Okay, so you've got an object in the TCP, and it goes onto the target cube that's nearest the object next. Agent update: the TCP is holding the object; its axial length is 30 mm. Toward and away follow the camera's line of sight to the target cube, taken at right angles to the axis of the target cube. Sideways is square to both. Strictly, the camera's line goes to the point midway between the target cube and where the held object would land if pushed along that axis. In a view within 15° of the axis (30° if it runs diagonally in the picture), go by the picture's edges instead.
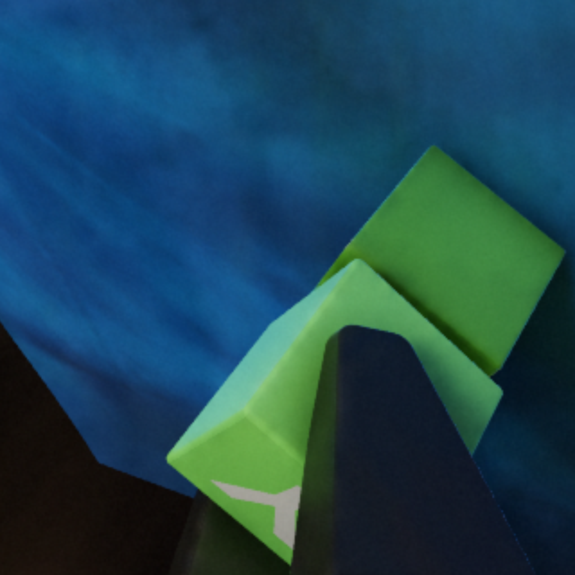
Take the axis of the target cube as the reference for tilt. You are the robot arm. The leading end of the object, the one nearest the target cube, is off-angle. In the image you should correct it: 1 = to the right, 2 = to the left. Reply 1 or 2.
1

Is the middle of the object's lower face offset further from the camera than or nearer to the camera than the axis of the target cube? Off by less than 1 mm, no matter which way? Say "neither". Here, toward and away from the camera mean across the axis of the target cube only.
Nearer

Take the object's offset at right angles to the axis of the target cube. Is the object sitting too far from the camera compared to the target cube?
No

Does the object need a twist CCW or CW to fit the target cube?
It needs a 9° twist CCW.

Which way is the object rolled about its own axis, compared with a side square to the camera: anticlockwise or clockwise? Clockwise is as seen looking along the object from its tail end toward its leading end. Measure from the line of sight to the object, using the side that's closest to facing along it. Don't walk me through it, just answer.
Clockwise

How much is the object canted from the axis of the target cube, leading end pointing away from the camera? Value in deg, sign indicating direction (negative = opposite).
-1
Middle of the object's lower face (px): (381, 354)
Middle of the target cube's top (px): (383, 348)
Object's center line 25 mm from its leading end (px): (299, 479)
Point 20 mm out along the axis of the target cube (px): (320, 439)
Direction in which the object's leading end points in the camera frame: [0.46, -0.63, 0.63]
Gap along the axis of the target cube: 3.4 mm
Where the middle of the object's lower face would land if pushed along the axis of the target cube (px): (391, 339)
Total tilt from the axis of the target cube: 2 degrees
